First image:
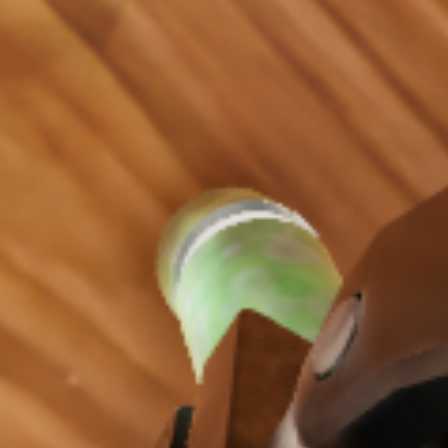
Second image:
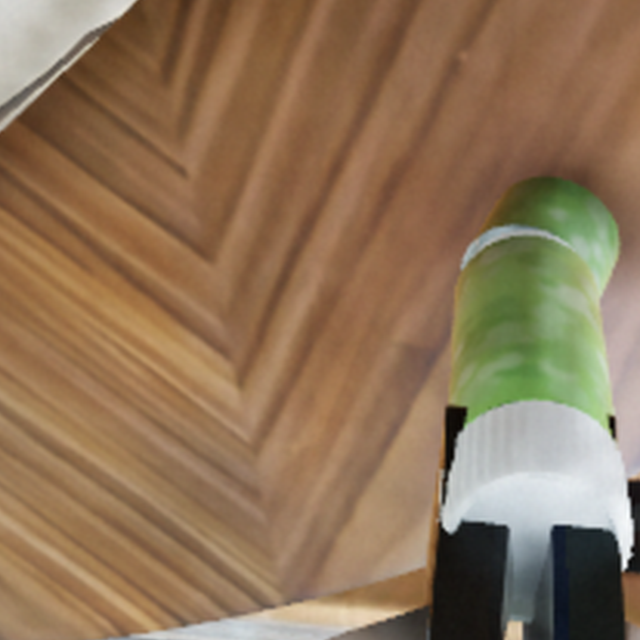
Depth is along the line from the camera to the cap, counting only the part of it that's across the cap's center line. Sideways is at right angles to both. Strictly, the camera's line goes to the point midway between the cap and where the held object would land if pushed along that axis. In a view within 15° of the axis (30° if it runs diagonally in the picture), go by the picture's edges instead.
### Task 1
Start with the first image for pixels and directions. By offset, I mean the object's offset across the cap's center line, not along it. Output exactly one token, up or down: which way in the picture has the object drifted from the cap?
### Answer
up
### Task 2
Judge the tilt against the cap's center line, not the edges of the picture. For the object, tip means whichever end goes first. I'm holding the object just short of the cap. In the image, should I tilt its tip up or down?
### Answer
Down
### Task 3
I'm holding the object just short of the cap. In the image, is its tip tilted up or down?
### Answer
Up
